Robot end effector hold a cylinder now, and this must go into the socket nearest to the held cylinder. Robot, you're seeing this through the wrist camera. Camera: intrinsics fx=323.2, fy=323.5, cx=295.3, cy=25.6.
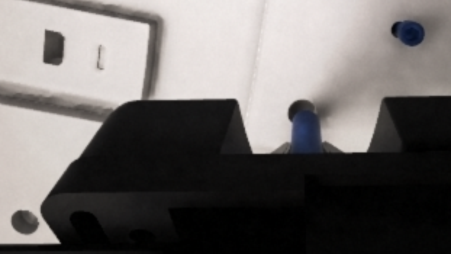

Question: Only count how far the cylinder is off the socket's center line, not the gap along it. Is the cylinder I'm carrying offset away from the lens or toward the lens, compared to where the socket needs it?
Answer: It's offset away from the lens.

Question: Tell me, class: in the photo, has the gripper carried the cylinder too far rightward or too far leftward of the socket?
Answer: It has carried it too far rightward.

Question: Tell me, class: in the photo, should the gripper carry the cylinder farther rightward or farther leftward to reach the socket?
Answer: It should carry it farther leftward.

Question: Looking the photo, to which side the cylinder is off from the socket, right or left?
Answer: Right
